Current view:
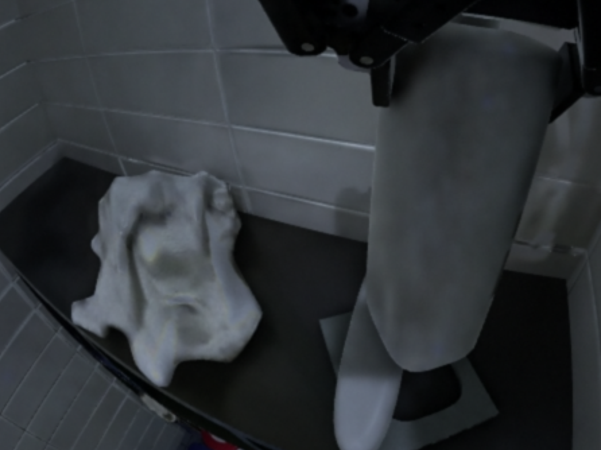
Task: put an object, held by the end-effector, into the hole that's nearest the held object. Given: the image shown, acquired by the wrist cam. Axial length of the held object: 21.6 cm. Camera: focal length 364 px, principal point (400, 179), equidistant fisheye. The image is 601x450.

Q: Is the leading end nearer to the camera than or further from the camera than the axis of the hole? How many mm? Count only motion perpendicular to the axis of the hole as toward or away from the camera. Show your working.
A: Leading end at (417, 322), hole at (409, 365)
Gap along the axis ≈ 35.6 mm
Pushed straight in, it lands at (413, 346)
Its miss has a component of 19.2 px further from the camera
Scale that way ≈ 1.17 px/mm
Offset = 19.2 / 1.17 = 16.4 mm
Final answer: further, 16.4 mm
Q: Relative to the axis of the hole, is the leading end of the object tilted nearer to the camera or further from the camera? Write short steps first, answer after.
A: If it were straight, the object would be seen about 32° from end-on
It's seen about 40° from end-on
Its rear end leans 40 - 32 = 8° further from the camera, so its leading end points nearer to the camera
Final answer: nearer
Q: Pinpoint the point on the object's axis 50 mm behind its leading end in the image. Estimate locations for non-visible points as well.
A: (427, 268)
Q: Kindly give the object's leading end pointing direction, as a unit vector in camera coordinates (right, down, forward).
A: [-0.09, 0.88, 0.46]
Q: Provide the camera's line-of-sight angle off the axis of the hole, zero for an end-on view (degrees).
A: 25°
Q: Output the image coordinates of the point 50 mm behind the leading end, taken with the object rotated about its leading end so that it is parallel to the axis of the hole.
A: (423, 277)
